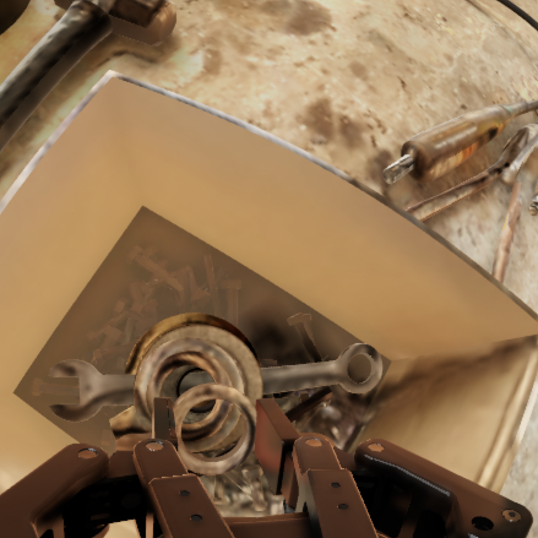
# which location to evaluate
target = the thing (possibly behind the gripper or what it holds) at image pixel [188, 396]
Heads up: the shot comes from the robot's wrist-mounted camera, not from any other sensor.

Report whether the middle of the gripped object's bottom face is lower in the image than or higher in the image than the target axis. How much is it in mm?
12.2 mm lower
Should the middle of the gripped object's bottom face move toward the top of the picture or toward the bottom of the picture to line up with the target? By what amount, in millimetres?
12.2 mm up
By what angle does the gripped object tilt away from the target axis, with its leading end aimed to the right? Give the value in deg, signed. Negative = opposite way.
-4
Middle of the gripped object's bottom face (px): (211, 427)
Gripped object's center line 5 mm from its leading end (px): (213, 431)
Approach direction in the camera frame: [0.03, 0.19, 0.98]
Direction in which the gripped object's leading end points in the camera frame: [-0.04, 0.06, 1.00]
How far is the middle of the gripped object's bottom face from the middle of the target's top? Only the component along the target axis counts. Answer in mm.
Can't tell exactly when looking along the axis: probably 0 to 14 mm. A look from the side would settle it.
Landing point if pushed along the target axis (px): (211, 426)
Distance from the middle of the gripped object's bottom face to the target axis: 15.1 mm
